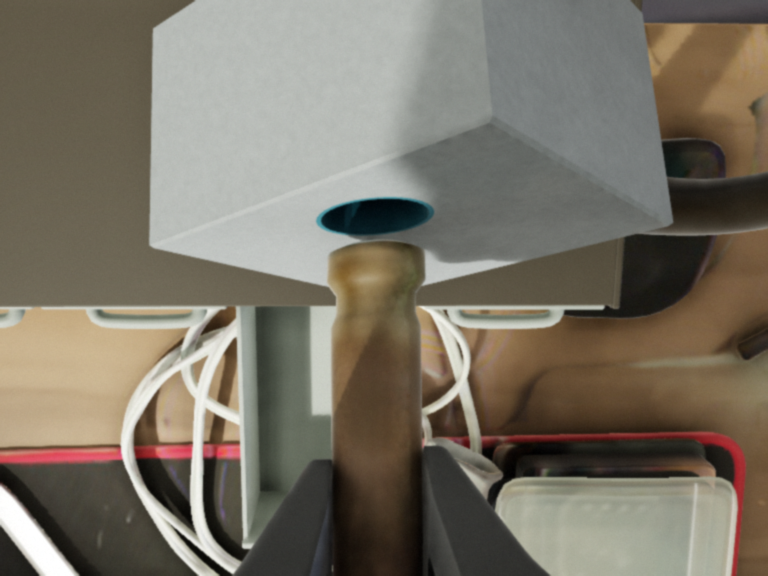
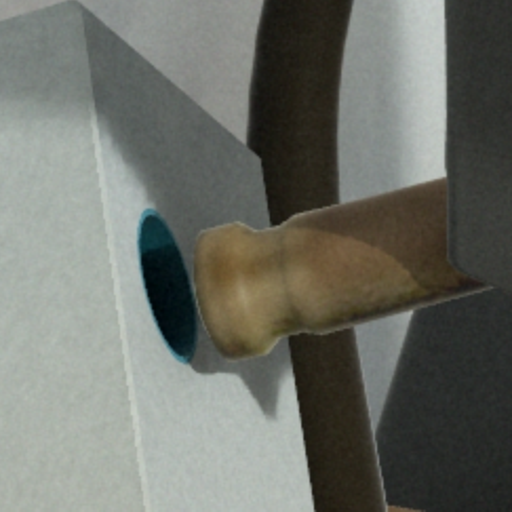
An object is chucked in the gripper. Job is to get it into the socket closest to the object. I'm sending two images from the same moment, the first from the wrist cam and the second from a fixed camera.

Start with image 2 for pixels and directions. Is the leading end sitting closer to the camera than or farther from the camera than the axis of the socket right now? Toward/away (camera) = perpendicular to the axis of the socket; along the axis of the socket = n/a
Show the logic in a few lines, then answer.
Image 2: leading end at (208, 298), socket at (167, 285)
Image 1: leading end at (375, 248), socket at (374, 217)
Let g be the gap along the axis, d the offset away from image 2's camera, and s the offset downward in image 2
s ≈ 2.6 mm
In image 2 it looks 4.1 mm out along the axis: 0.95 g + 0.31 d = 4.1
In image 1 it looks -0.1 mm across the axis (right is positive): 0.88 d - 0.48 s = -0.1
Solving: g = 3.9 mm, d = 1.3 mm
Answer: farther
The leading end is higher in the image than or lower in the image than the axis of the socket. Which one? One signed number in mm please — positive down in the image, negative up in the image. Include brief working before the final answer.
Leading end at (208, 298), socket at (167, 285)
Gap along the axis ≈ 3.9 mm
Pushed straight in, it lands at (177, 307)
Its miss has a component of 23.0 px down in the image
Scale that way ≈ 8.97 px/mm
Offset = 23.0 / 8.97 = 2.6 mm
Answer: 2.6
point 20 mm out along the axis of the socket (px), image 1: (382, 351)
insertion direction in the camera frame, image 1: [-0.05, -0.97, 0.24]
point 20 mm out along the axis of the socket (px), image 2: (333, 239)
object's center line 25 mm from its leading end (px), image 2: (418, 244)
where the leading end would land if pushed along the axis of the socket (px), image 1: (374, 223)
